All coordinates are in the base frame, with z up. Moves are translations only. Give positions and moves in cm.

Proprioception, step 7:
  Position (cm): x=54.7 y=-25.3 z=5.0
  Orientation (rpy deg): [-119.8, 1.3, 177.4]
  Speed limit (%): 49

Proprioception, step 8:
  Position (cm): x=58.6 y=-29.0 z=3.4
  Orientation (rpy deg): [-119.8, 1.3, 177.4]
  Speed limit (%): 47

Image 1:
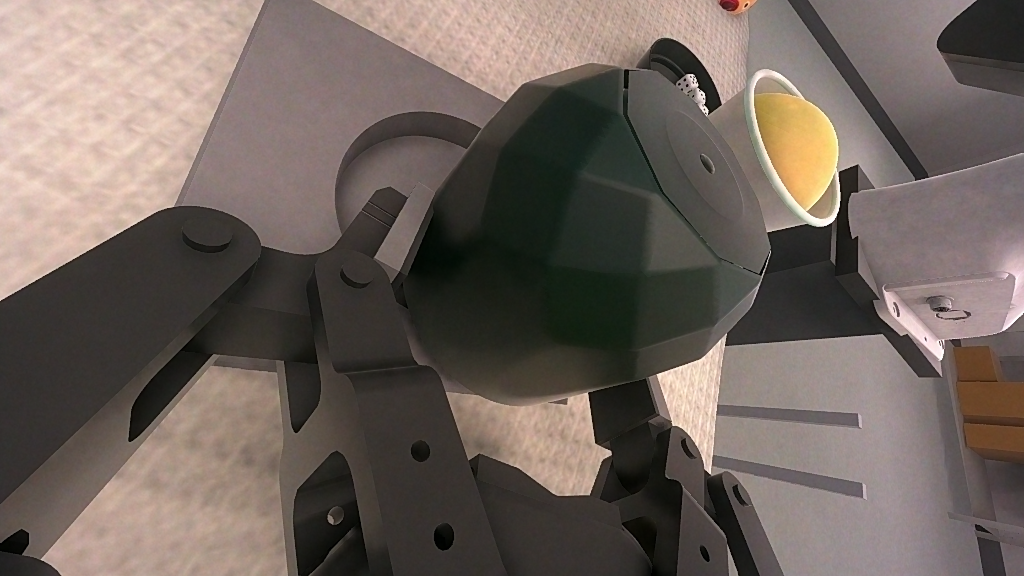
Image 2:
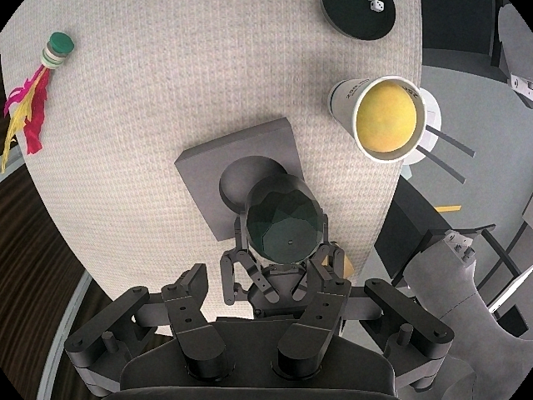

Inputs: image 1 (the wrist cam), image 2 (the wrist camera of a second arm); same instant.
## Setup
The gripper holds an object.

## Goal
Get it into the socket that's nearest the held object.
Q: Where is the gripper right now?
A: x=58.6 y=-29.0 z=3.4
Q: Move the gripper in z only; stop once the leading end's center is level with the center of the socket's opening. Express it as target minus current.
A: x=0.0 y=0.0 z=-1.0
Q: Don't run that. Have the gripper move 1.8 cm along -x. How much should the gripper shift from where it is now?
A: x=-1.8 y=0.0 z=0.0
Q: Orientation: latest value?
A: [-119.8, 1.3, 177.4]
